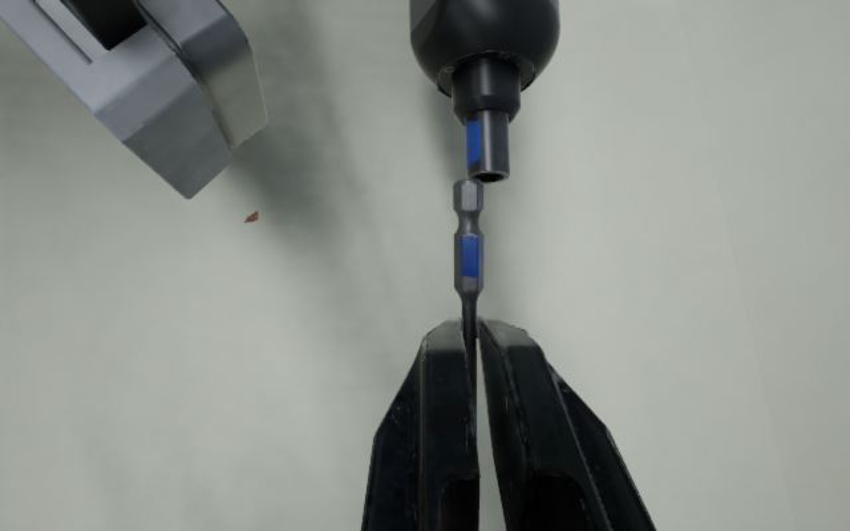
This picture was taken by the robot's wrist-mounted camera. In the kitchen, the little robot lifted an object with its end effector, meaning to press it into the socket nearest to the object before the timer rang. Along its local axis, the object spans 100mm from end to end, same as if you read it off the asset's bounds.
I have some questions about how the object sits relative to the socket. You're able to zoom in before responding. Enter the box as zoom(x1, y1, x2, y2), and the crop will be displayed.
zoom(390, 130, 550, 290)
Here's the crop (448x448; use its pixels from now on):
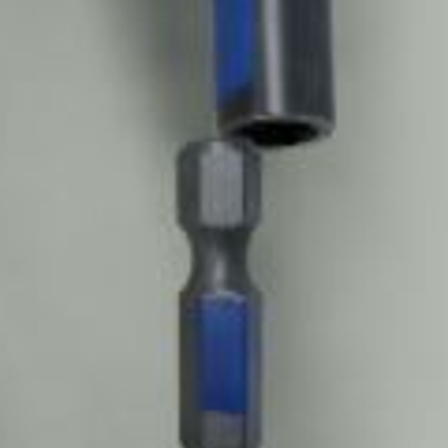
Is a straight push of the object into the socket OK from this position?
Not yet. Tilt the object's back end 13° closer to the camera, pivoting on its leading end. Shift the object 4.7 mm right and 3.5 mm farther from the camera. Then push it straight in.
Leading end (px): (218, 140)
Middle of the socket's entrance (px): (275, 135)
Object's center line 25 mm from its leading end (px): (220, 437)
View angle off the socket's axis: 74°
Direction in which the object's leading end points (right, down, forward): [-0.02, -0.99, -0.14]
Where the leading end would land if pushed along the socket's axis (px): (218, 126)
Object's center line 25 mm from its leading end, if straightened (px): (226, 442)
